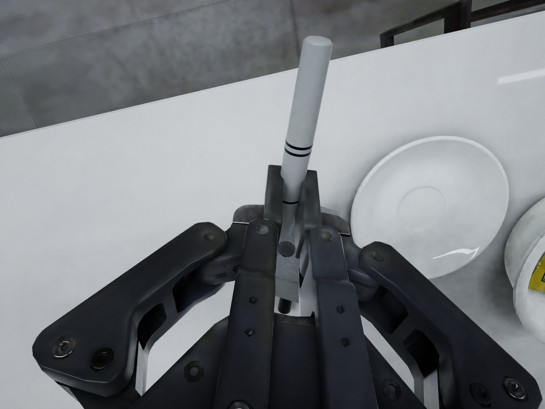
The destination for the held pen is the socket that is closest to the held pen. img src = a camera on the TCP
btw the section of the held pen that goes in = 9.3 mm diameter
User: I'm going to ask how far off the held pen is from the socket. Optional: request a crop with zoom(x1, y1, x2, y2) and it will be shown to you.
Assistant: zoom(230, 160, 330, 260)
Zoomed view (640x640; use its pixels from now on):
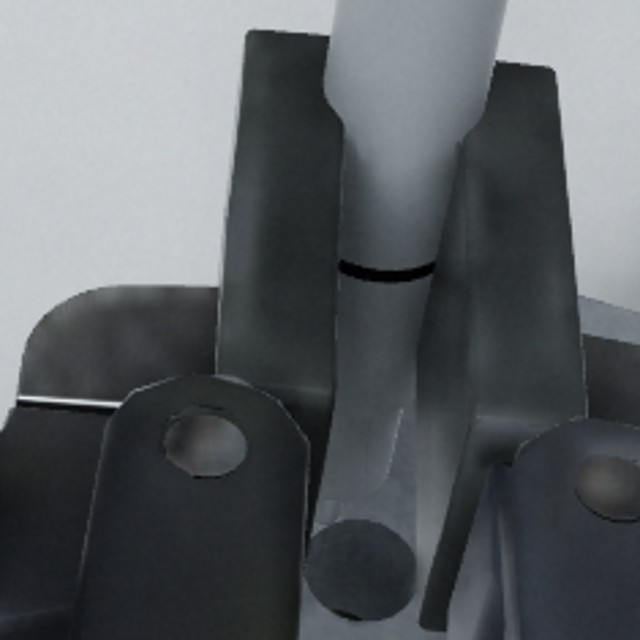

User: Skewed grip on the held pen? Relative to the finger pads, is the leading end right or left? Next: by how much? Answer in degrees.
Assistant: right, 1 degree

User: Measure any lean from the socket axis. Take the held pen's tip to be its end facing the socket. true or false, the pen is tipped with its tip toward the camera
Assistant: true

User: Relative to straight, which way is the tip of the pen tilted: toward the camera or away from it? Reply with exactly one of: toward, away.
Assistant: toward

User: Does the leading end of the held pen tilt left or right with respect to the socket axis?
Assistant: right

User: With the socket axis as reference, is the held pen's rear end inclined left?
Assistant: yes
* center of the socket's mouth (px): x=361, y=569
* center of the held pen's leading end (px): x=323, y=520
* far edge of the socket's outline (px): x=375, y=521
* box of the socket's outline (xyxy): [304, 519, 418, 621]
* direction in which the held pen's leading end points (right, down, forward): [-0.10, 0.74, 0.66]

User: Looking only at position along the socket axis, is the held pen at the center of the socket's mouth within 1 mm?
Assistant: no
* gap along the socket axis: 6.2 mm
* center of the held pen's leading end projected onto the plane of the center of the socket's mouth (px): x=313, y=555
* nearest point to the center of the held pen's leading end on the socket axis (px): x=372, y=534
